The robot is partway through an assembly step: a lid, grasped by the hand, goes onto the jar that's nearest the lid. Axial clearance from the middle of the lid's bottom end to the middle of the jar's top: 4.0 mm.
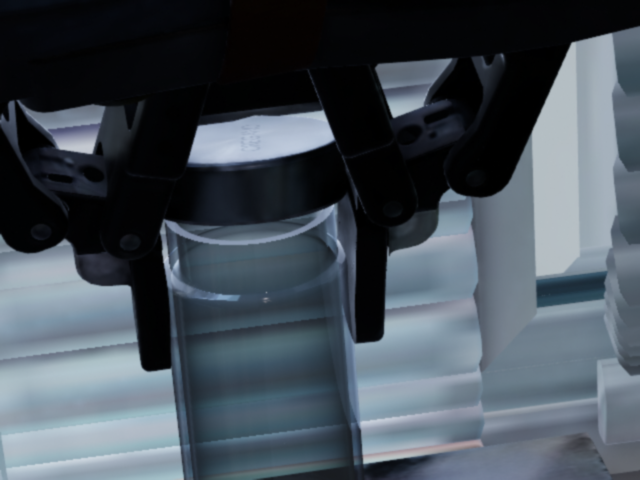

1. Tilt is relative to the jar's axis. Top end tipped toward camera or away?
away
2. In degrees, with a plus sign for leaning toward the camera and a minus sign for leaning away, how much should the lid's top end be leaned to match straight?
+9°
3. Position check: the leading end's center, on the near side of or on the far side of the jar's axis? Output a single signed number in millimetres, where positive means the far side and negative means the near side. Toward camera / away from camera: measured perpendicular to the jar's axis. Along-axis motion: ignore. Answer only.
-3.5
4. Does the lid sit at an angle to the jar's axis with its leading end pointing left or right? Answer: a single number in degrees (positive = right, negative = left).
0
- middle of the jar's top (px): (249, 208)
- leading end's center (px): (248, 197)
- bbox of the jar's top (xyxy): [164, 173, 333, 244]
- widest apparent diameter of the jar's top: 170 px
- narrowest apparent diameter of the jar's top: 69 px
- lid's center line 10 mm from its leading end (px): (244, 154)
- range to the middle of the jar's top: 50.2 cm
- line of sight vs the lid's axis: 75°
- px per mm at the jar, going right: 4.5
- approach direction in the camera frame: [0.07, 0.90, 0.42]
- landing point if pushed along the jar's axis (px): (250, 214)
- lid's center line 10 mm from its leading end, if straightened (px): (244, 156)
